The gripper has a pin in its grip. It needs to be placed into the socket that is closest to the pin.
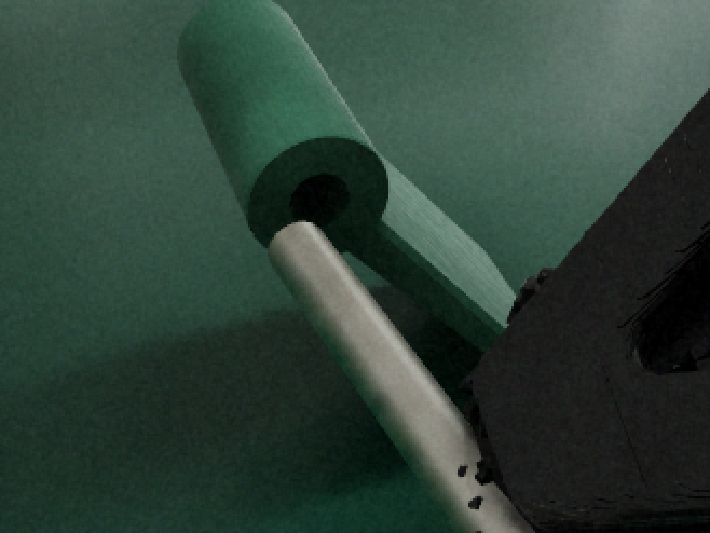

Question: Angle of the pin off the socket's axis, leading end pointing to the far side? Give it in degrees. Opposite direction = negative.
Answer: -5

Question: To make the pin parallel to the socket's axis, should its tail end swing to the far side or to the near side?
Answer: Near side

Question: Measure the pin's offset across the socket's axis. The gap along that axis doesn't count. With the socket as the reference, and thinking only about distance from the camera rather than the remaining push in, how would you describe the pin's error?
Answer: Closer to the camera than the target

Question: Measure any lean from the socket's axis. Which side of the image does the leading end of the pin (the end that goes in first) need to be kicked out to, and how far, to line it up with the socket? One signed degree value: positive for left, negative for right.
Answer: -6°

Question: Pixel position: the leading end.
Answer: [293, 243]

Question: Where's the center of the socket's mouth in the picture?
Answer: [320, 200]

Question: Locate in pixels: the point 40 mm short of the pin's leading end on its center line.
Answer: [486, 510]

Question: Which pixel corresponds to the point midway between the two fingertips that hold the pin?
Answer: [501, 469]

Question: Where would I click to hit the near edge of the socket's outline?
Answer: [308, 177]

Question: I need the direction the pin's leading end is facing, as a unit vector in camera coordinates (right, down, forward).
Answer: [-0.50, -0.49, 0.71]

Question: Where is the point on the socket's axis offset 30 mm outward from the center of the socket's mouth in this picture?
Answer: [410, 367]

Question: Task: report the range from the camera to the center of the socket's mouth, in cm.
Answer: 14.5 cm

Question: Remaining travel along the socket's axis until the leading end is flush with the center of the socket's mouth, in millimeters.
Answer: 9 mm

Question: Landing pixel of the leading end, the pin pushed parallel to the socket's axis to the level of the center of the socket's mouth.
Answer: [270, 197]
